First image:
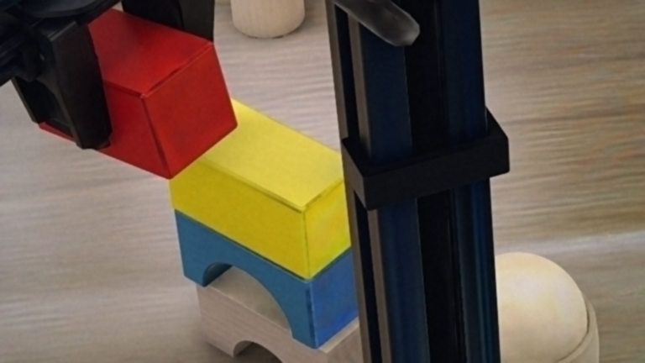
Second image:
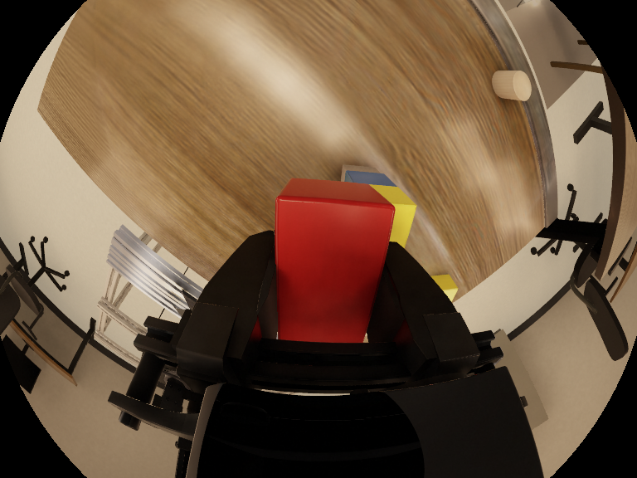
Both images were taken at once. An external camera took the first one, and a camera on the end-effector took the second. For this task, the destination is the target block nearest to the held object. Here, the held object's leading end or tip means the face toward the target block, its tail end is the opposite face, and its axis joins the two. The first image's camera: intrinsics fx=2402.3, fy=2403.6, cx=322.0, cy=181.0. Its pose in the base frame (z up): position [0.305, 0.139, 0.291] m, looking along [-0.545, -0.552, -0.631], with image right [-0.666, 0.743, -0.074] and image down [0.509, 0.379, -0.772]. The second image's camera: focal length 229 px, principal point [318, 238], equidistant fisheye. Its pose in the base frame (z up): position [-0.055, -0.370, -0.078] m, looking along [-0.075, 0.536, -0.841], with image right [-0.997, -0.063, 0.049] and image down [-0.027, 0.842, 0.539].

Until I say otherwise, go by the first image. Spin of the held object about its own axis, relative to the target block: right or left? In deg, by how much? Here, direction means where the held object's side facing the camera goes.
Left, 1°
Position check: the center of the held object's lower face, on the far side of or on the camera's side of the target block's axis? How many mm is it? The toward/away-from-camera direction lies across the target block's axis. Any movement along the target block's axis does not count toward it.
Camera's side, 11.2 mm
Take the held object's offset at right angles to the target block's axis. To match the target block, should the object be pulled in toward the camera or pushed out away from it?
Pushed out
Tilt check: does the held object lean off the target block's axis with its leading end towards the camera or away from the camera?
Towards
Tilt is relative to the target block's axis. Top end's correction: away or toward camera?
toward
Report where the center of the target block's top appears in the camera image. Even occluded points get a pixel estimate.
[262, 150]
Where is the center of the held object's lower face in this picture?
[138, 127]
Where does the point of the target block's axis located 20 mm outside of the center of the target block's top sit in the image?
[256, 99]
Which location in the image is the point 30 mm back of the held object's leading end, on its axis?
[111, 46]
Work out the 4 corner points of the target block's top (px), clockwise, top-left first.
[160, 138], [225, 92], [365, 162], [301, 212]
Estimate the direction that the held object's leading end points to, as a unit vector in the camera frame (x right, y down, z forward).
[0.22, 0.79, 0.57]
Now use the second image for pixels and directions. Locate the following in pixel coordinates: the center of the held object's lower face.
[323, 254]
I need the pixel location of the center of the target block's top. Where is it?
[380, 252]
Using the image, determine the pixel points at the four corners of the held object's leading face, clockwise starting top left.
[289, 177], [370, 183], [349, 311], [286, 307]
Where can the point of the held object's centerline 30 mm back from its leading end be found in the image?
[326, 299]
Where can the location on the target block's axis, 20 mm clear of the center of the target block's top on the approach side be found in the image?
[391, 276]
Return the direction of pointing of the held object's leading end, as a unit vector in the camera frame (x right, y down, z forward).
[-0.01, -0.40, 0.92]
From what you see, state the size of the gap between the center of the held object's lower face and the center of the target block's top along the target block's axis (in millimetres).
23.9 mm
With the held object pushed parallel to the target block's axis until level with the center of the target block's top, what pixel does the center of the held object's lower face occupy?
[320, 225]
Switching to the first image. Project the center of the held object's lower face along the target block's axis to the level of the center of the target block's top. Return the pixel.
[147, 188]
